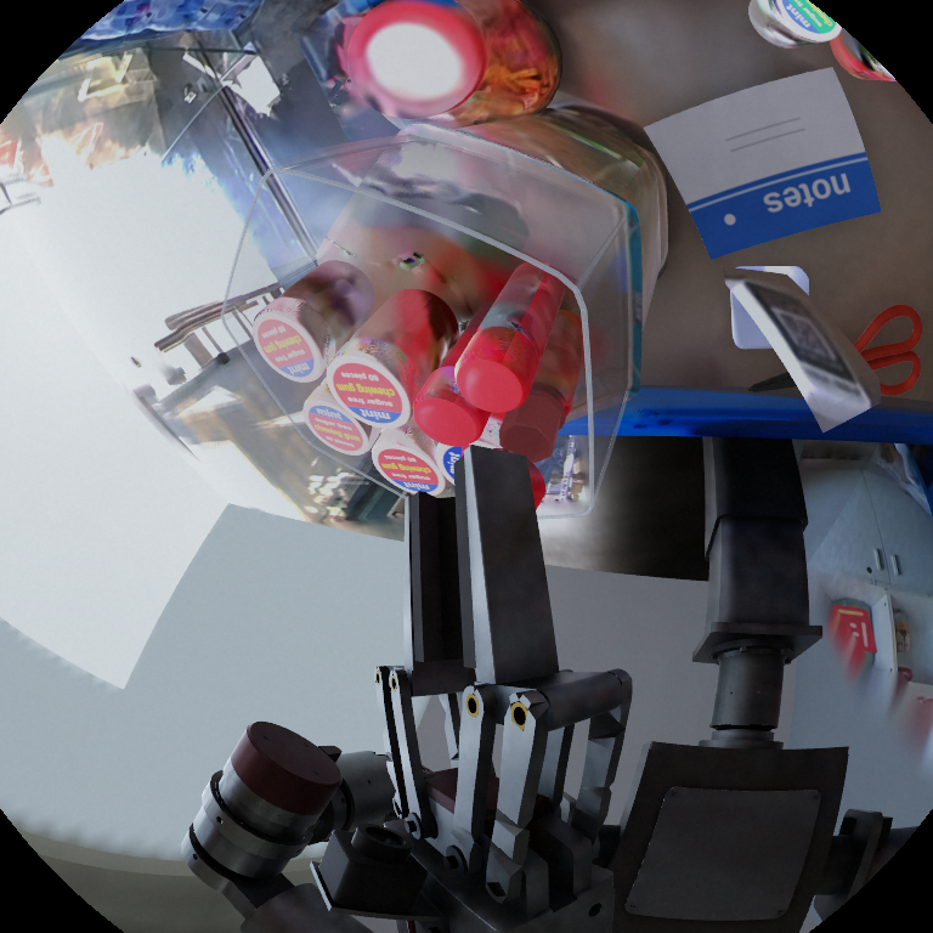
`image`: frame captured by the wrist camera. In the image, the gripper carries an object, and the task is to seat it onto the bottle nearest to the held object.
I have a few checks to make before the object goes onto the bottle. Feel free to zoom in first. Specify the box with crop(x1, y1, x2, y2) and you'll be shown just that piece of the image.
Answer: crop(430, 410, 580, 560)
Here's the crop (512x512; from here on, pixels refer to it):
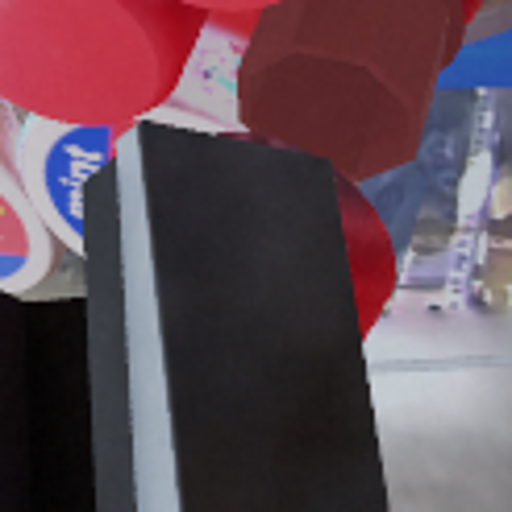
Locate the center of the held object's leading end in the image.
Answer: [277, 234]
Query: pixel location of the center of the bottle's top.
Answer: [327, 115]
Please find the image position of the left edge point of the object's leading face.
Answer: [165, 175]
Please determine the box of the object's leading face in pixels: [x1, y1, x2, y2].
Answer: [164, 129, 396, 329]
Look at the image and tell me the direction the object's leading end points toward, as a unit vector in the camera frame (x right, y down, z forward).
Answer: [0.50, -0.61, 0.61]
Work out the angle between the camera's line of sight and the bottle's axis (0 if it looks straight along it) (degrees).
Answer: 49.8°
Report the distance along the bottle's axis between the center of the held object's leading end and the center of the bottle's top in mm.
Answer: 17.1 mm
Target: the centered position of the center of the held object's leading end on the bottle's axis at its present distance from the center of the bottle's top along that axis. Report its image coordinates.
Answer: [288, 226]
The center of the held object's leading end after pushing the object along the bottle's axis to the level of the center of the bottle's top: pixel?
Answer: [316, 123]
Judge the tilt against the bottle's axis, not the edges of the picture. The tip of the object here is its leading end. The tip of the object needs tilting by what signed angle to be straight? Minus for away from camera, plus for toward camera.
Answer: +6.6°
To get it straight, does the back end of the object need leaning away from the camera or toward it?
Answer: Away from the camera
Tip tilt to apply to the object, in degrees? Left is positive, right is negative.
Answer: +11.3°
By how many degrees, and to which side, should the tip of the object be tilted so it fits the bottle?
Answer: 11.3° to the left
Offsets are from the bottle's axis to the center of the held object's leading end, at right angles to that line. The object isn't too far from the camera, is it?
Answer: Yes, it is.
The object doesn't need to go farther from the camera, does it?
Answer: No, it doesn't.
